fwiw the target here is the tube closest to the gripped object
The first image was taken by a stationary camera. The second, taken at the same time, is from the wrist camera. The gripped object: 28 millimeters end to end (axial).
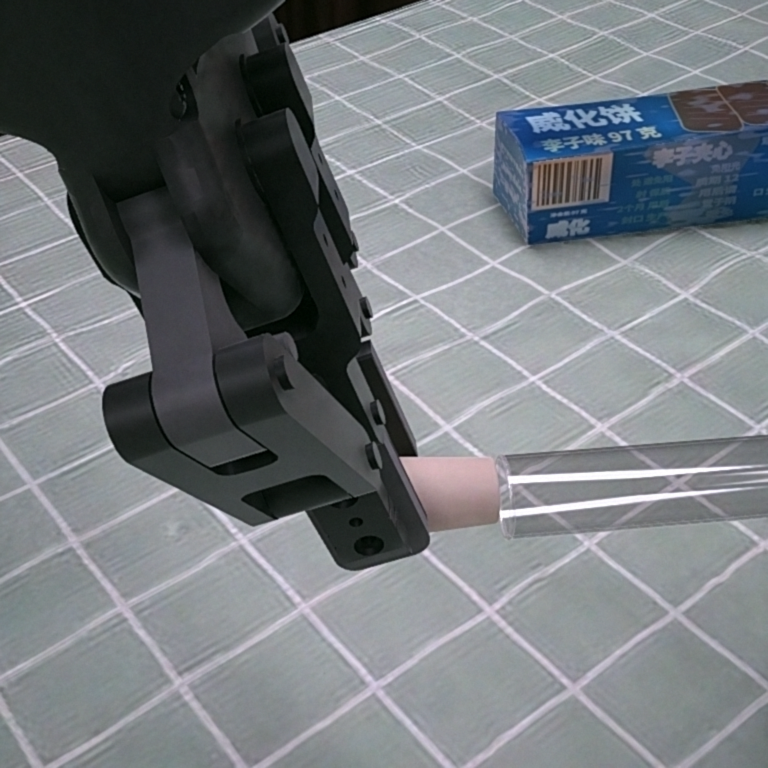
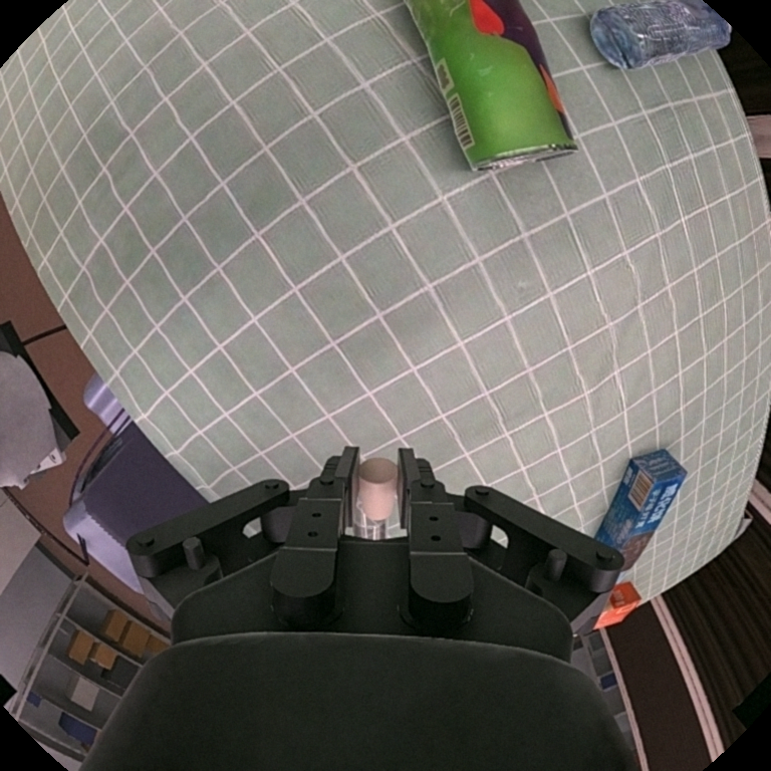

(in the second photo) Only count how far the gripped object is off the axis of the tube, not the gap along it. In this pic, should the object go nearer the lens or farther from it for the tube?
Nearer
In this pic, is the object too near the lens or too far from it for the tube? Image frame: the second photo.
Too far
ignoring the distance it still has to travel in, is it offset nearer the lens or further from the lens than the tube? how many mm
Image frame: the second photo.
further from the lens, 1.5 mm
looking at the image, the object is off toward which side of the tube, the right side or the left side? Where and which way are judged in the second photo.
the right side
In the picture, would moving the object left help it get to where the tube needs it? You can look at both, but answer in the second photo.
Yes
